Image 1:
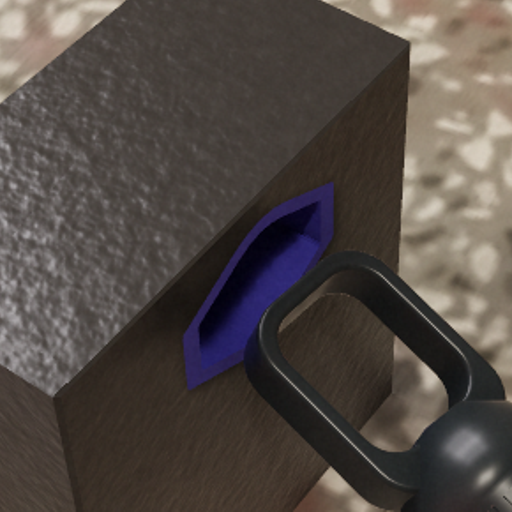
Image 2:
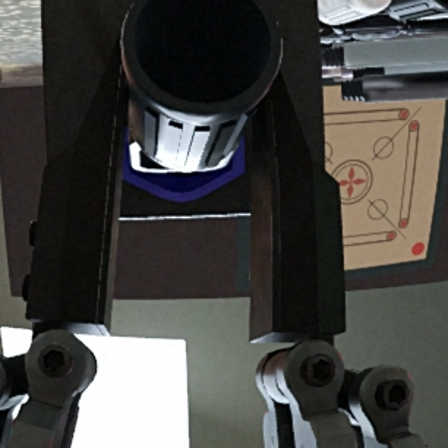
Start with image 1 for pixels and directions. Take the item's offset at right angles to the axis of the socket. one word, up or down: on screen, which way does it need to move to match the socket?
down
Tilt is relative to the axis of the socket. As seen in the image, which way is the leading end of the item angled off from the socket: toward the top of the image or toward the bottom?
top
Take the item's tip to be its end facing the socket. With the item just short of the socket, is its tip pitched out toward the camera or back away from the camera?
Out toward the camera
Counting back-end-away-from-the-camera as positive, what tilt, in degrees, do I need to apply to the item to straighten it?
-14 degrees
